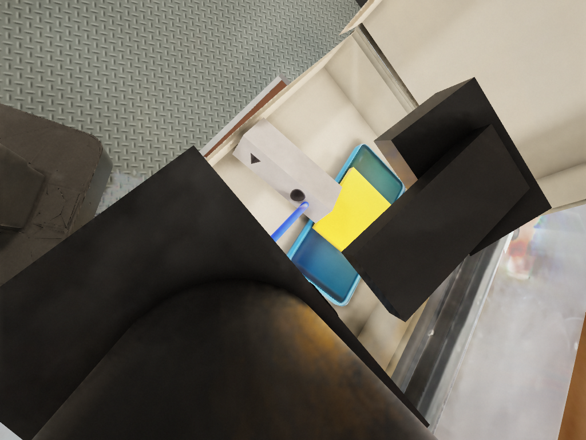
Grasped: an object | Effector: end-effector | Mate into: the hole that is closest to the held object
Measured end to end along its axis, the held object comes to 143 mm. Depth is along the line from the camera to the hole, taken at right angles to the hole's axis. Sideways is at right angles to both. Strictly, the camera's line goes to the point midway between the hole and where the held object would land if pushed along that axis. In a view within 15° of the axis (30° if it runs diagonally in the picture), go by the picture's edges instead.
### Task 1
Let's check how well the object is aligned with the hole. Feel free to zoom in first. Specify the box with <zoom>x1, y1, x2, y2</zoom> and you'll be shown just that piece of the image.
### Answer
<zoom>270, 150, 370, 250</zoom>
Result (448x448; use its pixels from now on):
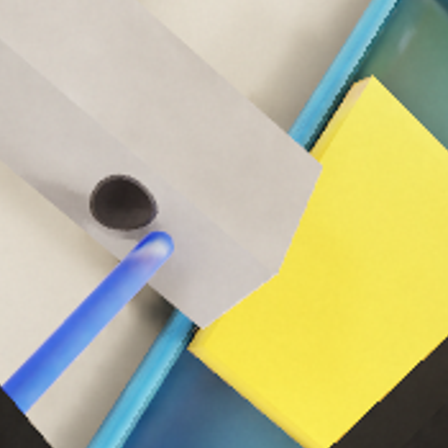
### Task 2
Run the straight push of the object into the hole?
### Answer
No. Tilt the object's tail end 11° right and 5° toward the camera, pivoting on its leading end. Move the object 9.6 mm left and 1.7 mm toward the camera. Then guide it straight in.
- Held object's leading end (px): (162, 239)
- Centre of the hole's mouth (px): (121, 205)
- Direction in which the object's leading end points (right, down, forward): [0.54, -0.58, 0.61]
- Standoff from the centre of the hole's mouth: 0.5 mm
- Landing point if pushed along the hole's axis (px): (163, 237)
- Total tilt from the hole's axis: 12°
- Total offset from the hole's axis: 9.8 mm
